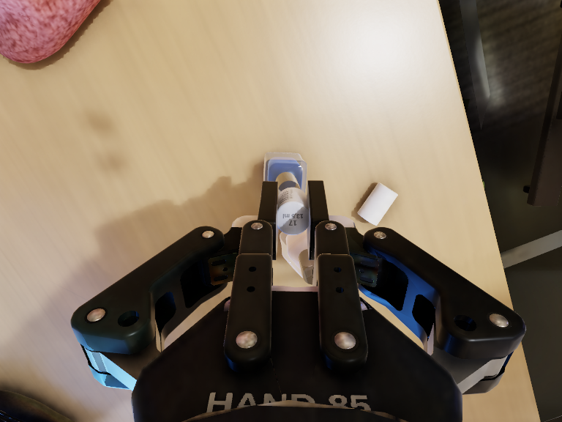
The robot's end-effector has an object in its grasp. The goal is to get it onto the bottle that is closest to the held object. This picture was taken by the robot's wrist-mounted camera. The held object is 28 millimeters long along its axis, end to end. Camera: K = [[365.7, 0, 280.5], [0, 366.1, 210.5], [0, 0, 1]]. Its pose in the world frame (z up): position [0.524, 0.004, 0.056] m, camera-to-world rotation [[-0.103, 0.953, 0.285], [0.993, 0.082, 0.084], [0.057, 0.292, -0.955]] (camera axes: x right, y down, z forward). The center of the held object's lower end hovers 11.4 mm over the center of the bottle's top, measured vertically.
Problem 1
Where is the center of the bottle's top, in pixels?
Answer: (289,191)

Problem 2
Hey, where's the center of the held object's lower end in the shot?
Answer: (292,202)

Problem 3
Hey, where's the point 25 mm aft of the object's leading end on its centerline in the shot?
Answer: (292,217)

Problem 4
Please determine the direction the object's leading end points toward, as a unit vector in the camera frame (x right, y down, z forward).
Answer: [0.02, -0.29, 0.96]

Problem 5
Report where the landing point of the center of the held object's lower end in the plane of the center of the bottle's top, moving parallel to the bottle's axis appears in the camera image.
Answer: (290,197)

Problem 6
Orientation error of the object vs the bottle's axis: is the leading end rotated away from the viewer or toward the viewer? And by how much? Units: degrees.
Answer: Away, 1.3°

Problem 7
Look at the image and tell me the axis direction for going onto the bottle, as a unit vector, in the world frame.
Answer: [0.00, 0.00, -1.00]

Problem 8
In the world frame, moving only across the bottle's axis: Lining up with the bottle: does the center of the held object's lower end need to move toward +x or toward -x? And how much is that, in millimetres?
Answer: -x, 3.0 mm

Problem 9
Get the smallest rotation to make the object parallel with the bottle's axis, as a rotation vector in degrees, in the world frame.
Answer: [-4, 0, 0]

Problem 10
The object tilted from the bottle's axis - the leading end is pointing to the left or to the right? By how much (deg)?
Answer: Right, 4.1°

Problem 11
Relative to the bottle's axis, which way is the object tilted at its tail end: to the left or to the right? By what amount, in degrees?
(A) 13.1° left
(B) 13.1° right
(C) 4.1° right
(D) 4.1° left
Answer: D

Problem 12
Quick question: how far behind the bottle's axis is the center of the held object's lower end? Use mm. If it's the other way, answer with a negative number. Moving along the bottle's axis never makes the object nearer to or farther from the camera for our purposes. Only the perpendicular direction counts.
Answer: 3.2

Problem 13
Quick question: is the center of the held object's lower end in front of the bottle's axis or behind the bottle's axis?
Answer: Behind
